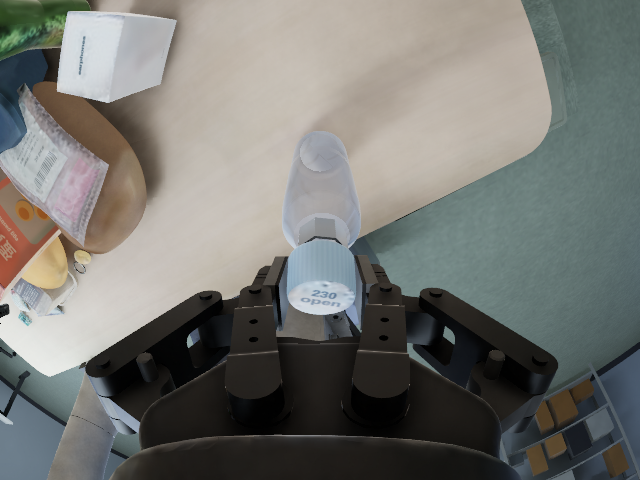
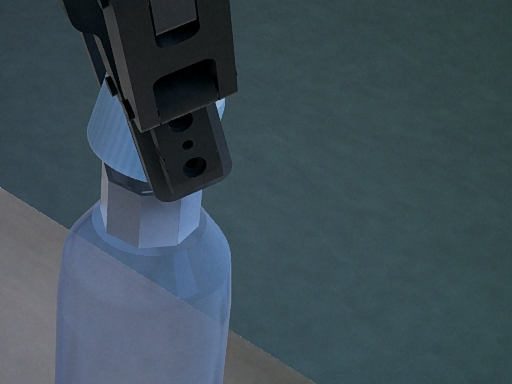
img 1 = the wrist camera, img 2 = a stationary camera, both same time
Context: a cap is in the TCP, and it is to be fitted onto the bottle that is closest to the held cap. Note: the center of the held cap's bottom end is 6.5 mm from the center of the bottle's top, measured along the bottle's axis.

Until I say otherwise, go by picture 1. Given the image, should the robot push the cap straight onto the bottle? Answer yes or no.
No. Tilt the cap's back end 13 degrees toward the viewer, pivoting on its leading end. Shift the cap 2.5 mm away from the viewer. Then slide it straight on.
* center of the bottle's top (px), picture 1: (322, 257)
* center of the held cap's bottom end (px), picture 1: (321, 261)
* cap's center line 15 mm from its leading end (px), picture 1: (321, 286)
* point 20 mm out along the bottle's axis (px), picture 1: (322, 283)
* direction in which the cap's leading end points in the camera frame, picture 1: [0.00, -0.75, 0.67]
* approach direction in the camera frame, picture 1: [-0.01, -0.57, 0.82]
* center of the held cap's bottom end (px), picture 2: (146, 148)
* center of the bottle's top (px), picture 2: (152, 165)
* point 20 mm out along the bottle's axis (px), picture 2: (156, 105)
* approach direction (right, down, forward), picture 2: [-0.10, 0.79, 0.61]
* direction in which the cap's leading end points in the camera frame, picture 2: [-0.31, 0.80, 0.52]
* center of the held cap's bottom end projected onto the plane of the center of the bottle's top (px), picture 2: (144, 167)
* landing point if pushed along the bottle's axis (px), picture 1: (321, 253)
